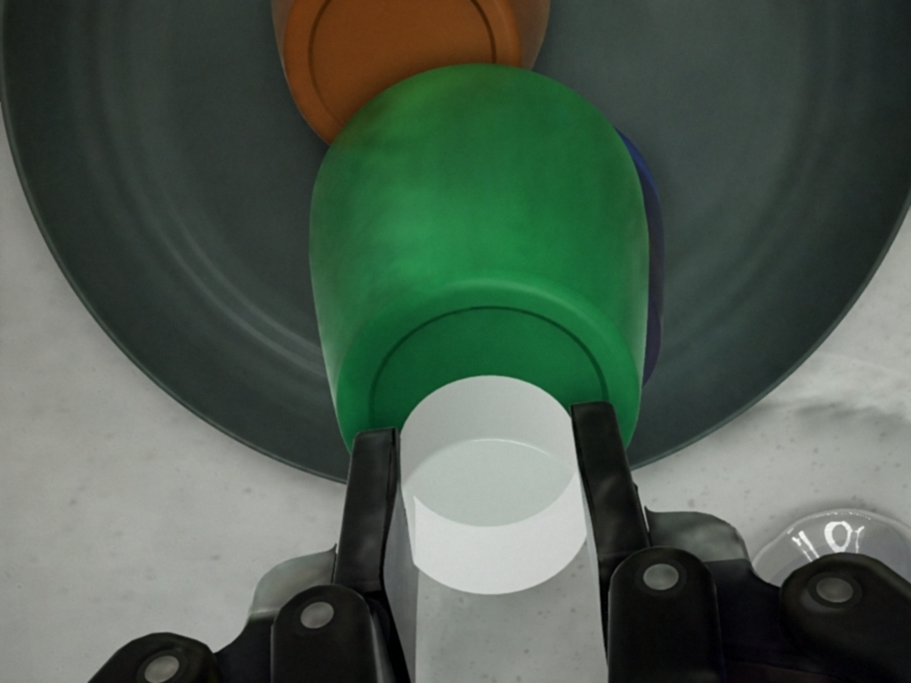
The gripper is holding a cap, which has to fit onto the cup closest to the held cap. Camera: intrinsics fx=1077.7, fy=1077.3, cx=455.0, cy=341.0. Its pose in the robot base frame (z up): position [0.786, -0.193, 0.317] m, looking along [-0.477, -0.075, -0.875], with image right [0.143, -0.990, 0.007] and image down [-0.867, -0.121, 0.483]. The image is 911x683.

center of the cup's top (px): [488, 410]
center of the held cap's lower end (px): [488, 454]
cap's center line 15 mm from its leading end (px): [491, 509]
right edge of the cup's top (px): [641, 401]
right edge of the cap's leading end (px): [578, 448]
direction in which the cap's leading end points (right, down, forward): [-0.01, -0.47, 0.88]
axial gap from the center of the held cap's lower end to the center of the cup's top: 7.9 mm
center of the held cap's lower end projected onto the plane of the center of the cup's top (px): [486, 427]
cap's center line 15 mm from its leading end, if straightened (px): [491, 511]
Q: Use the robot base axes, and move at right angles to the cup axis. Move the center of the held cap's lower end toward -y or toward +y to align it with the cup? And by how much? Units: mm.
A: +y, 0.3 mm
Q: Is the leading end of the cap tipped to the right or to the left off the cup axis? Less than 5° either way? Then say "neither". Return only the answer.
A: neither
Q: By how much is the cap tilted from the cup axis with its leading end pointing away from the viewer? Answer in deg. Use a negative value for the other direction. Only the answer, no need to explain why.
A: 1
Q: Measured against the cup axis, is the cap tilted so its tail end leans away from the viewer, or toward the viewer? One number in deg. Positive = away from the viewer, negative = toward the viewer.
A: -1
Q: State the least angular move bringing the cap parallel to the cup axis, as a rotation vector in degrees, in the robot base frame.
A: [0, -1, 0]
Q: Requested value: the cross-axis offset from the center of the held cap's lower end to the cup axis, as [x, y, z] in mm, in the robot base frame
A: [3.4, 0.3, 0.0]
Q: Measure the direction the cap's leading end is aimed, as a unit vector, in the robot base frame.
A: [-0.02, 0.00, -1.00]
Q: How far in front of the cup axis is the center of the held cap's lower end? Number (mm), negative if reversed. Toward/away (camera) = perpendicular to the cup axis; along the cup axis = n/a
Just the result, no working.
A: -3.4
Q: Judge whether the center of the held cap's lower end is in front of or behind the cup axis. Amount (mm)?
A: behind, 3.4 mm
